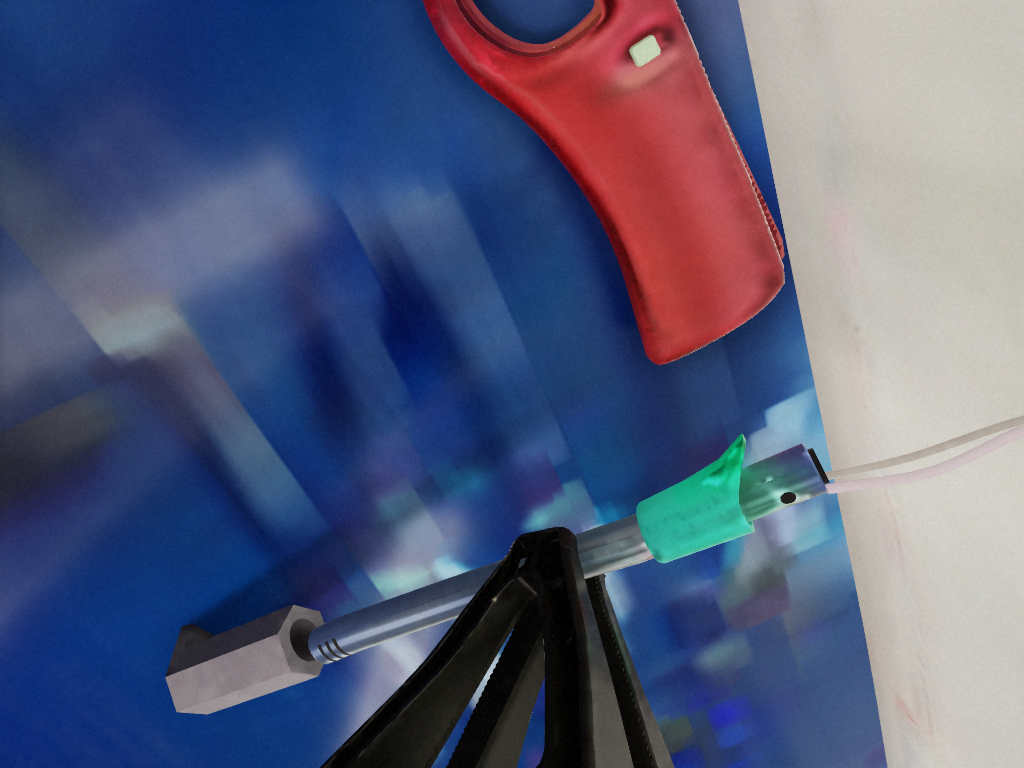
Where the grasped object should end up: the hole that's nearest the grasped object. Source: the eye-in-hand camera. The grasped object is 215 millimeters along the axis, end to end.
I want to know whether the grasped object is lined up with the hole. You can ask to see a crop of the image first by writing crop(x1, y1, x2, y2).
crop(240, 540, 440, 740)
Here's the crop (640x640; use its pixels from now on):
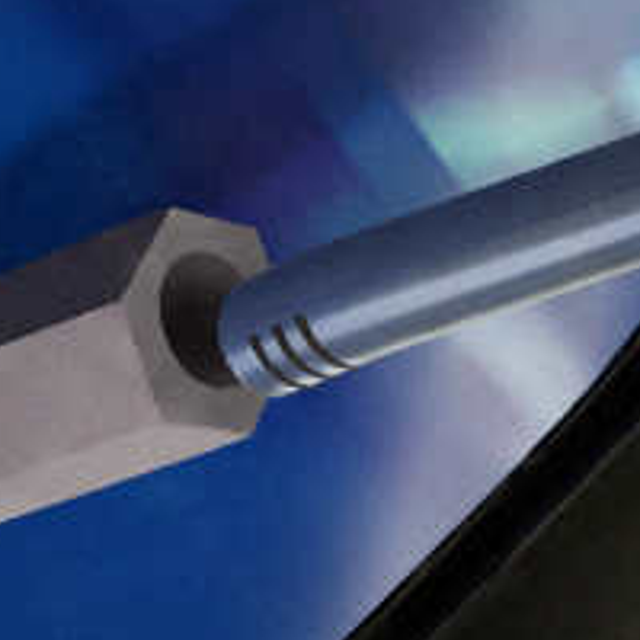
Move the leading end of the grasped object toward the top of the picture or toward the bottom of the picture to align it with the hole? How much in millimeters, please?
2.9 mm up
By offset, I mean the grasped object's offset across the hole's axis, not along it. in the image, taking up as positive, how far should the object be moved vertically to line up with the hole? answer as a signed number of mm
+2.9 mm
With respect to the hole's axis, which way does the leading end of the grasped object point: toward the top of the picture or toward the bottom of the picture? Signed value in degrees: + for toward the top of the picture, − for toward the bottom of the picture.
0
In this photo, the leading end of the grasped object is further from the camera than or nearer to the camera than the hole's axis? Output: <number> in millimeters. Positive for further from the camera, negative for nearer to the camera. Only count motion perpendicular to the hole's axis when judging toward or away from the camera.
-4.4
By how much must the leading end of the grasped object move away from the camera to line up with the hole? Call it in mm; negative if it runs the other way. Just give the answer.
4.4
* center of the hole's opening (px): [211, 319]
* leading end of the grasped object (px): [253, 341]
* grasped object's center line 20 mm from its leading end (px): [440, 274]
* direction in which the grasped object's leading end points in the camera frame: [-0.85, 0.41, 0.35]
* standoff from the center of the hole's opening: 8.0 mm
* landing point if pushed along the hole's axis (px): [183, 367]
